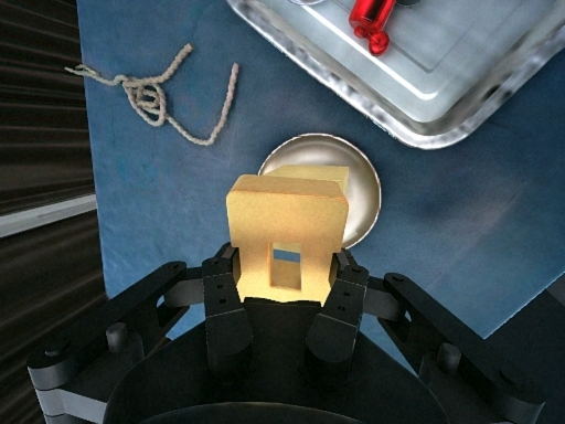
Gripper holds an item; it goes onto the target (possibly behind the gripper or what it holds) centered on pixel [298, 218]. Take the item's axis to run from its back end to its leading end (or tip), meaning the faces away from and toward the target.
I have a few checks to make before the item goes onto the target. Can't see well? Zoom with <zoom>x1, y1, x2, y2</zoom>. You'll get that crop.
<zoom>220, 120, 420, 320</zoom>
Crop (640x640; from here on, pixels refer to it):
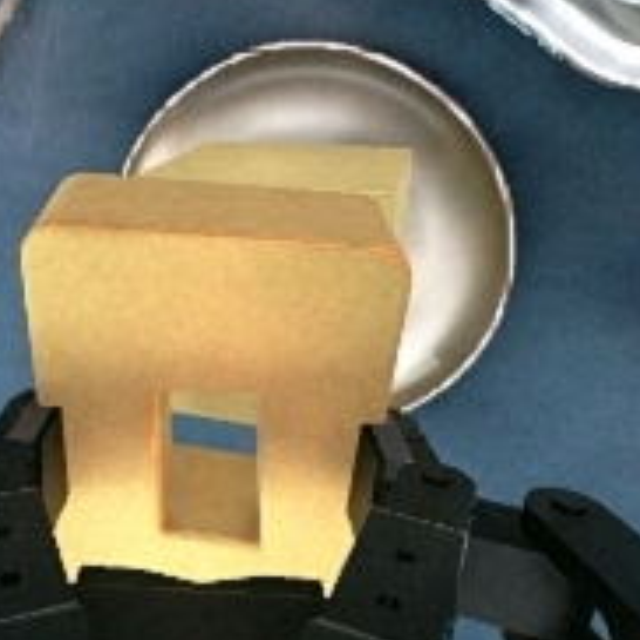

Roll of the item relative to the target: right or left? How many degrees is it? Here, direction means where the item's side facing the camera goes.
right, 4°

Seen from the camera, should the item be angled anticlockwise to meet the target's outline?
Yes

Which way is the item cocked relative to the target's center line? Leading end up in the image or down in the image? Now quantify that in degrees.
up, 7°

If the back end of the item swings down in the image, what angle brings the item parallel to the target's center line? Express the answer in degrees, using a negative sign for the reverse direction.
-7

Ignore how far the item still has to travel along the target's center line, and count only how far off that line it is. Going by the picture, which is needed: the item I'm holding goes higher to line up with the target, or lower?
higher

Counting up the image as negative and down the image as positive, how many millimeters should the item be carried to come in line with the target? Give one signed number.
-7.7 mm

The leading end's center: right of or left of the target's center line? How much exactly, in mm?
left, 1.8 mm

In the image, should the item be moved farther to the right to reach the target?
Yes

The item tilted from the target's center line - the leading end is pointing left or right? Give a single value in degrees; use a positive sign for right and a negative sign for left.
-17

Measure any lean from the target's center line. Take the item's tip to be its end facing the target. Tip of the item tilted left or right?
Left
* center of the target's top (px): (250, 314)
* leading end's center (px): (211, 384)
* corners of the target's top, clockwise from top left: (123, 177), (396, 193), (374, 449), (137, 407)
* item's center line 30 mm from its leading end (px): (206, 473)
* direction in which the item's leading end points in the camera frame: [0.05, -0.48, 0.88]
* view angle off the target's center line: 28°
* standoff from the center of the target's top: 26.7 mm
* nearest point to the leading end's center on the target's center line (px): (219, 356)
